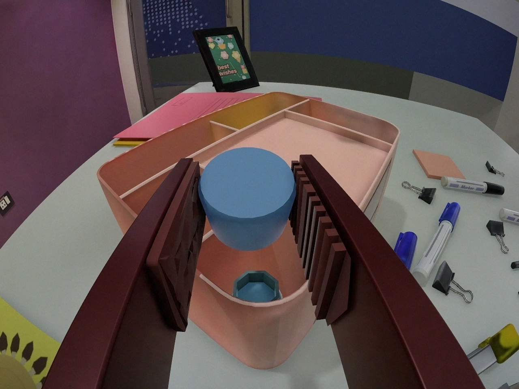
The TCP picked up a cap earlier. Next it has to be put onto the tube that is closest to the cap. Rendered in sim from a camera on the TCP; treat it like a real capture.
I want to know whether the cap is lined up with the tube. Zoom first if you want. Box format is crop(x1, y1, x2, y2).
crop(120, 60, 390, 330)
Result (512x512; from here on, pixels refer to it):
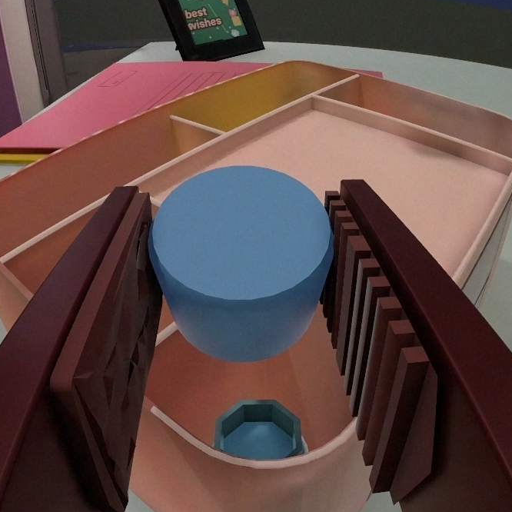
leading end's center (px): (243,301)
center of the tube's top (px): (258,434)
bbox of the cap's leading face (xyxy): [173, 247, 313, 365]
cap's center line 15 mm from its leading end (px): (241,250)
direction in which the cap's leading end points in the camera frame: [-0.02, 0.62, 0.79]
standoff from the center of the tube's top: 33.9 mm
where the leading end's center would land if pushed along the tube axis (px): (248,404)

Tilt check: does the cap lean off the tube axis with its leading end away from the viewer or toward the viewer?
away

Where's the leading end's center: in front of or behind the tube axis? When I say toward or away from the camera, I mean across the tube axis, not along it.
behind
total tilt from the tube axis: 13°
